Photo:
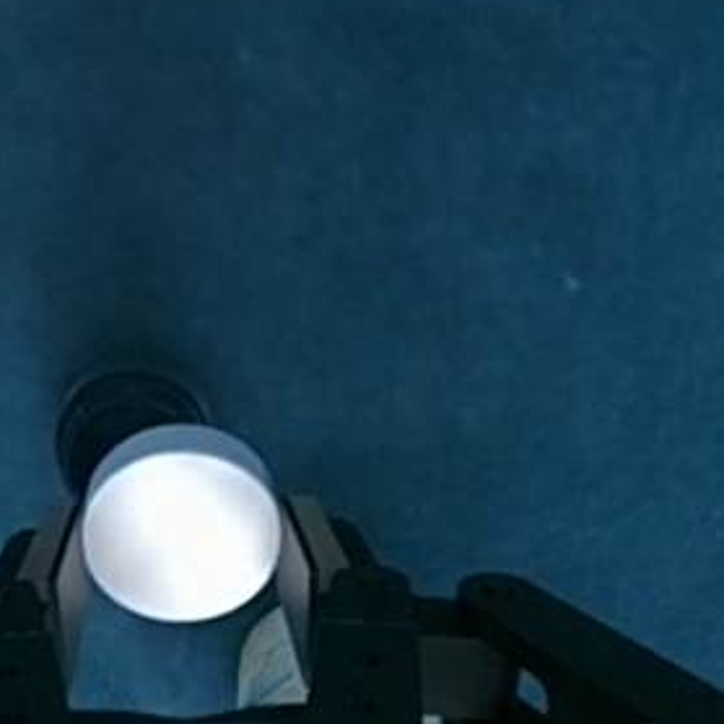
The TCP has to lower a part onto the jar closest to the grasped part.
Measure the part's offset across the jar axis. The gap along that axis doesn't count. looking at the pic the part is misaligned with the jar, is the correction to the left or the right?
to the left

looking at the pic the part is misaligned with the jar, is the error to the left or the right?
to the right

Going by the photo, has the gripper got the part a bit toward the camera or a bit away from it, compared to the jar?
A bit toward the camera, 4.0 mm.

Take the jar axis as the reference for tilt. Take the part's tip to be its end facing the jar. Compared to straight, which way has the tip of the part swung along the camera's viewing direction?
Toward the camera

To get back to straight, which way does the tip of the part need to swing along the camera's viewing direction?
Away from the camera

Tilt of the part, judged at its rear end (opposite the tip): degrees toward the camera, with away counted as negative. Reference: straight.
-4°
